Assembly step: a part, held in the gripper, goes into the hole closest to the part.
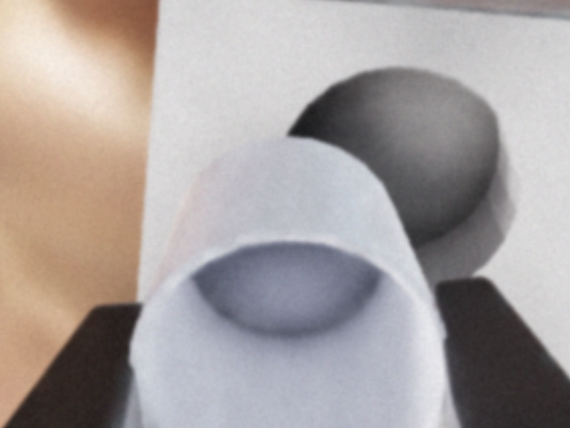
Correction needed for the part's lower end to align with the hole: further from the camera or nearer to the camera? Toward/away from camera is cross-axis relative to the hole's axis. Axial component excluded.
Further
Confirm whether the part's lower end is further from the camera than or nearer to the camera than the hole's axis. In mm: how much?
1.7 mm nearer
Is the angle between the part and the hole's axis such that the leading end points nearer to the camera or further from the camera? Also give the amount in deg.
7° nearer
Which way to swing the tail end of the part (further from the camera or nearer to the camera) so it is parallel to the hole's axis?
Nearer
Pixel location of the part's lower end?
(286,237)
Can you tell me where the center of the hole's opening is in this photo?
(397,185)
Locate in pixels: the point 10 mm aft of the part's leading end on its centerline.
(287,302)
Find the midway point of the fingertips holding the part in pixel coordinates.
(273,344)
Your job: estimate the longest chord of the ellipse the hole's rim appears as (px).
246
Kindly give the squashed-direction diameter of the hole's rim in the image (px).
233
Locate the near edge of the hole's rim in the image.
(381,67)
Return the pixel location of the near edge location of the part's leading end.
(269,133)
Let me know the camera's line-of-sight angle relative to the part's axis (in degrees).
28
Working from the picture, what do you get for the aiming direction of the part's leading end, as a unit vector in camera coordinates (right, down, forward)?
[0.02, -0.28, 0.96]
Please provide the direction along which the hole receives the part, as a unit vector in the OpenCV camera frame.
[0.02, -0.17, 0.98]
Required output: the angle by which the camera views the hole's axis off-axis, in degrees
20
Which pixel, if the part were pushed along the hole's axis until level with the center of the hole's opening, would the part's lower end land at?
(284,182)
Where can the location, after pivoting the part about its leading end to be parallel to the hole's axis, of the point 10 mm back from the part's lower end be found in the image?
(287,288)
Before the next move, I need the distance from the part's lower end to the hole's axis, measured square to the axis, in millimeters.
10.1
